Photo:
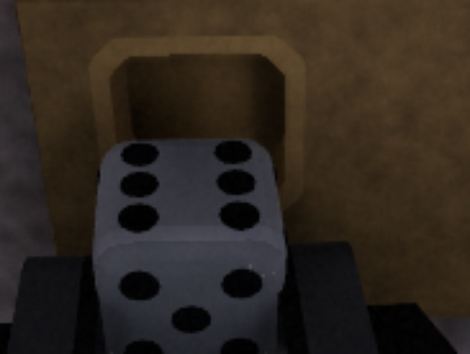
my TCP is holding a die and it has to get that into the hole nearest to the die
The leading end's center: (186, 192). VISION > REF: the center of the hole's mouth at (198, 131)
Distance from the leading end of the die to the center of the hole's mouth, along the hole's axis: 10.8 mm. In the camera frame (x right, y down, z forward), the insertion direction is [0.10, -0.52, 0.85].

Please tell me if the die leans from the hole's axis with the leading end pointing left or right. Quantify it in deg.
7 degrees left
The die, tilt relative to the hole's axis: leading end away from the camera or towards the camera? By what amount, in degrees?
5 degrees towards
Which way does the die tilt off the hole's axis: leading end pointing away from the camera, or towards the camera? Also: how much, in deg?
5 degrees towards
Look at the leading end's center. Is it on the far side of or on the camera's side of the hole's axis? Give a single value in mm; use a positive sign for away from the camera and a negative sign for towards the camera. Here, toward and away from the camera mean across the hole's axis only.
0.1
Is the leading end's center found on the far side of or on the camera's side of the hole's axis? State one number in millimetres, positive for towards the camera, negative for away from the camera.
-0.1
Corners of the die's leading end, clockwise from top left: (102, 131), (268, 127), (262, 247), (112, 250)
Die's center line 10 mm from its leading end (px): (189, 271)
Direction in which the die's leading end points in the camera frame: [-0.01, -0.60, 0.80]
